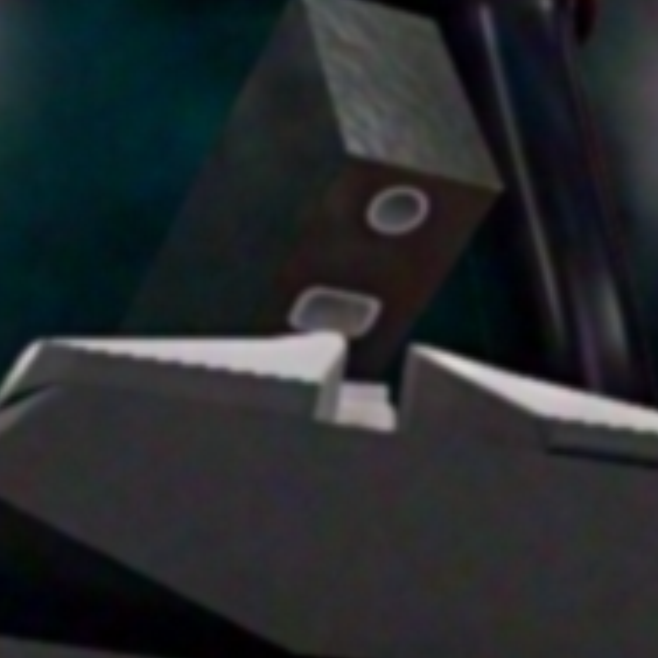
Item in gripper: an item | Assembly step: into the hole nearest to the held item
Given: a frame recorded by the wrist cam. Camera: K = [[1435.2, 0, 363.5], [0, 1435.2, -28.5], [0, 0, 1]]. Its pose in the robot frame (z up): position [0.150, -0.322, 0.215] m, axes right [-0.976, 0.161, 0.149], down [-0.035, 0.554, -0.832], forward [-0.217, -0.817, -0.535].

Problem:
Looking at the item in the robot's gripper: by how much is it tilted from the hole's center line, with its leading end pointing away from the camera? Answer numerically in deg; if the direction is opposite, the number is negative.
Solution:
18.0

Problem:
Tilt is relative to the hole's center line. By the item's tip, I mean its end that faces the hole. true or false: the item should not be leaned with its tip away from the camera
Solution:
true

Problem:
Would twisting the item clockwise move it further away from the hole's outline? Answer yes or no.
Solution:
No

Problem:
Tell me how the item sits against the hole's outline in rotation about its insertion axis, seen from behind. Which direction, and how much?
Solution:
Counterclockwise, 21.9 degrees

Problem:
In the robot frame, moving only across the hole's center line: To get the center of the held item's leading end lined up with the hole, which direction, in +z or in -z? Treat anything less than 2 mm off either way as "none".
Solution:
-z

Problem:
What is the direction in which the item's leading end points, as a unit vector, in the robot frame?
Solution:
[-0.23, -0.95, -0.24]

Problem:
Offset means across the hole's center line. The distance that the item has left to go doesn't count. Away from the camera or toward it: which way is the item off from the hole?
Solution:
toward

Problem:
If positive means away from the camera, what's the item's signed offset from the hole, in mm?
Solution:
-6.3 mm

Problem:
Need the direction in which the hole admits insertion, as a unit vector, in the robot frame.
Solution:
[0.04, -1.00, 0.00]
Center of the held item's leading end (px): (359, 388)
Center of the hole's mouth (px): (334, 313)
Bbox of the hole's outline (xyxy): [297, 293, 371, 332]
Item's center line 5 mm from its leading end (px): (357, 412)
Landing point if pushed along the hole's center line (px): (332, 280)
